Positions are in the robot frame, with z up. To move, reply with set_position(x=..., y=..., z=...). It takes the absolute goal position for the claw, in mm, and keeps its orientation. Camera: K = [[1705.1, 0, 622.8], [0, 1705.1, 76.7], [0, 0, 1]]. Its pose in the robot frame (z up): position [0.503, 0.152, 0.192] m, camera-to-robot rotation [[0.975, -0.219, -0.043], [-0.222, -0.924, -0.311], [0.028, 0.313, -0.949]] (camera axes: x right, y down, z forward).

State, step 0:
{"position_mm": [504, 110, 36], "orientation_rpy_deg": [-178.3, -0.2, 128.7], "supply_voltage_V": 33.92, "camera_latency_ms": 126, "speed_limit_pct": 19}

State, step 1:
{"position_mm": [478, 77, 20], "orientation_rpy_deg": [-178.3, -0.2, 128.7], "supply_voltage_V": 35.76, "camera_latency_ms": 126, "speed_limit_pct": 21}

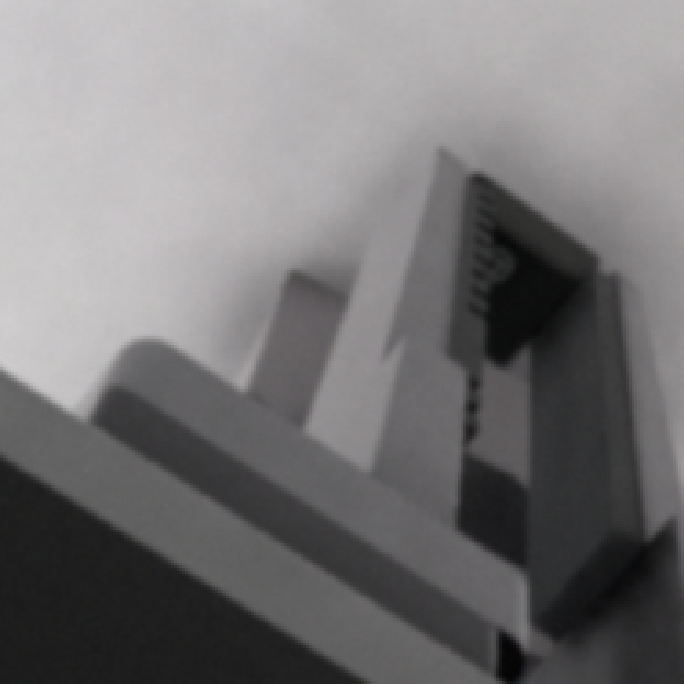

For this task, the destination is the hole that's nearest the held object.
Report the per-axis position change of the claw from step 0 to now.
[-26, -33, -16]
